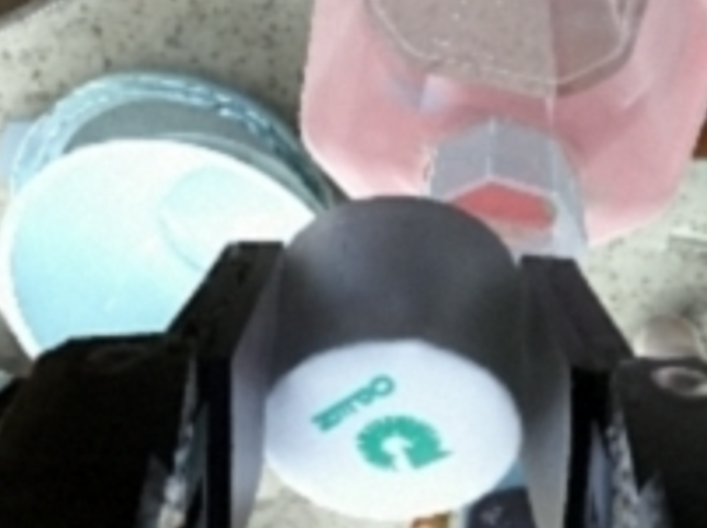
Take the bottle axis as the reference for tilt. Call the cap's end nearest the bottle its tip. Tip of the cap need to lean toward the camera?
No
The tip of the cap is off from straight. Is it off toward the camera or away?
toward
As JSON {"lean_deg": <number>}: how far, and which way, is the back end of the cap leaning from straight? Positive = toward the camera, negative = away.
{"lean_deg": -3.7}
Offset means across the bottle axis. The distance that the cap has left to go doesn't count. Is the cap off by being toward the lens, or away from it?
Toward the lens, 4.4 mm.
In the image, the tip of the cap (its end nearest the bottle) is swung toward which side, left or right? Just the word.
left
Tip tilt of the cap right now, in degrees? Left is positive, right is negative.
+5.7°
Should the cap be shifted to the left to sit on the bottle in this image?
No
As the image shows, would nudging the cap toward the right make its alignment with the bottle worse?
No
